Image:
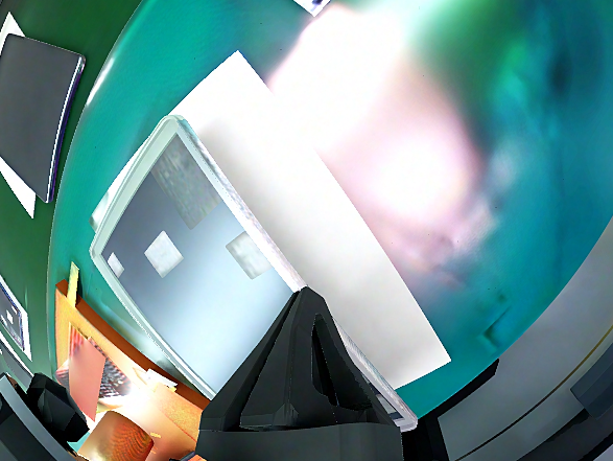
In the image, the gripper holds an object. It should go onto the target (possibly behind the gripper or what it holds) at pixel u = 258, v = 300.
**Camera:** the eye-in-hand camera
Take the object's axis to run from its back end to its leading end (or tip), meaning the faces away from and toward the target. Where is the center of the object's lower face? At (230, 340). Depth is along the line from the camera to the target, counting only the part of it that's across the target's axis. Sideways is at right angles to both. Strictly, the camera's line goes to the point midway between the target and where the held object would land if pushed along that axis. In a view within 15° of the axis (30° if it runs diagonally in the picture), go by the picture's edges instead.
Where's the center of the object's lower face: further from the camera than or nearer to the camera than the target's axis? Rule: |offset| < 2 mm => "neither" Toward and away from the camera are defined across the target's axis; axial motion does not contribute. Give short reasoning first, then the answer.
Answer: Leading end at (230, 340), target at (258, 300)
Gap along the axis ≈ 32.4 mm
Pushed straight on, it lands at (242, 315)
Its miss has a component of 20.3 px further from the camera
Scale that way ≈ 0.99 px/mm
Offset = 20.3 / 0.99 = 20.5 mm
So: further
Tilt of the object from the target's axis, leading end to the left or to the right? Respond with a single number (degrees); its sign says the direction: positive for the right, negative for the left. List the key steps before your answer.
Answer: Leading end at (230, 340)
10 mm back along its center line: (223, 349)
If it were straight, that would be at (225, 349)
The difference has a component of 2.0 px to the left
At about 1.47 px/mm, that's 2.0 / 1.47 = 1.4 mm
Its back end leans asin(1.4 / 10) = 8° that way, so its leading end points to the right
So: 8
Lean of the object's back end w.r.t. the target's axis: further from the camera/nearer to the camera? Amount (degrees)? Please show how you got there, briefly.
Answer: Leading end at (230, 340)
10 mm back along its center line: (223, 349)
If it were straight, that would be at (225, 349)
The difference has a component of 1.6 px further from the camera
At about 0.95 px/mm, that's 1.6 / 0.95 = 1.7 mm
Its back end leans asin(1.7 / 10) = 10° that way, so its leading end points nearer to the camera
So: 10° further
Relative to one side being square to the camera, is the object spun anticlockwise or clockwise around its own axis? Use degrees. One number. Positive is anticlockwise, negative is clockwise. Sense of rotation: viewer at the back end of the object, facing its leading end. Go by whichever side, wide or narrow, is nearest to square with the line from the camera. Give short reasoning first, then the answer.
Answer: Across its leading end, its midline runs from (121, 196) to (331, 434)
Square to the camera, that would run from (110, 232) to (367, 425)
So it's rolled about 19° clockwise
So: -19
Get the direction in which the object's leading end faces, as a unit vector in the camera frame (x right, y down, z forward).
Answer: [0.26, -0.38, 0.89]
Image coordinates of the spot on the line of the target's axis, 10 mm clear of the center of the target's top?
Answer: (254, 307)
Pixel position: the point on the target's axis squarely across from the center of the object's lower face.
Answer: (246, 325)
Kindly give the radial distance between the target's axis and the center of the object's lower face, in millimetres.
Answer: 21.1
